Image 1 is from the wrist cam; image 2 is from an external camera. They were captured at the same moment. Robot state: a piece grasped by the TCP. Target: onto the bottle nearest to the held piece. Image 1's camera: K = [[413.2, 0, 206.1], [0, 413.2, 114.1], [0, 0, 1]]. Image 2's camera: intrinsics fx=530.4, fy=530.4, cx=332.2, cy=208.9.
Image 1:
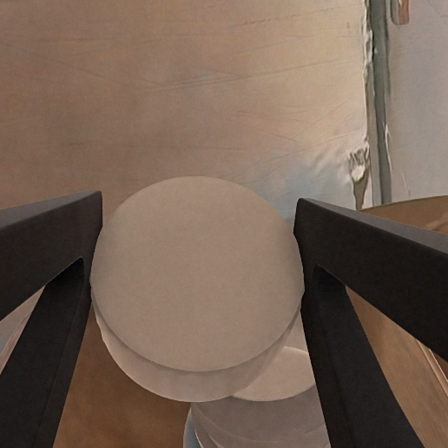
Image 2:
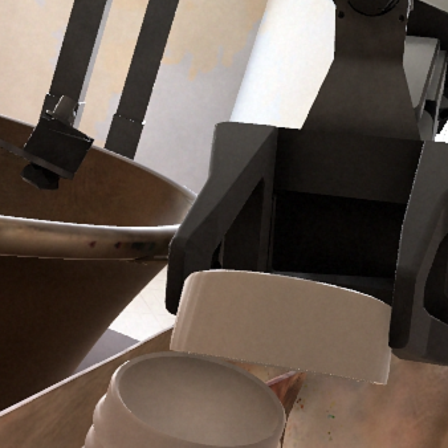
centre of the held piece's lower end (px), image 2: [278, 367]
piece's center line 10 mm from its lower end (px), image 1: [197, 264]
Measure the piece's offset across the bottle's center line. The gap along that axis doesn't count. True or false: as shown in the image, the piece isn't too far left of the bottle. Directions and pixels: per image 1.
False
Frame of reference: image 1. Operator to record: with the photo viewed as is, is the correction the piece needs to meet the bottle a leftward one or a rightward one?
Rightward
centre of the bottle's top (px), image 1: [262, 327]
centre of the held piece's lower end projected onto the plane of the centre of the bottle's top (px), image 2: [260, 420]
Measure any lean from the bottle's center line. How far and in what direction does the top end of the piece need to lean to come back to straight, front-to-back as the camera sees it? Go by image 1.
24° away from the camera
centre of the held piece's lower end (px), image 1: [195, 290]
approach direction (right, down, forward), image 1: [0.17, 0.94, 0.30]
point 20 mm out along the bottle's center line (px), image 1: [249, 249]
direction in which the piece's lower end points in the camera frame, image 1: [-0.06, 0.77, 0.64]
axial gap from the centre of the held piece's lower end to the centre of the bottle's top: 11 mm
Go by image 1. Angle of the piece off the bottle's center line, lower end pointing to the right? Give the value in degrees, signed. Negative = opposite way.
-11
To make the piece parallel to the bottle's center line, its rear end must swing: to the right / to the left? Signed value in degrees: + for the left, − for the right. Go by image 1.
+11
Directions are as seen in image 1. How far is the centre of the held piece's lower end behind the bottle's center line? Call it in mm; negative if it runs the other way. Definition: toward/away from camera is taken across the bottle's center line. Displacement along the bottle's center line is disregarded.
+2
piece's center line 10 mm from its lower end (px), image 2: [288, 314]
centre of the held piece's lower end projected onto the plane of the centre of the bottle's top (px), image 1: [204, 331]
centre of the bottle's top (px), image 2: [203, 393]
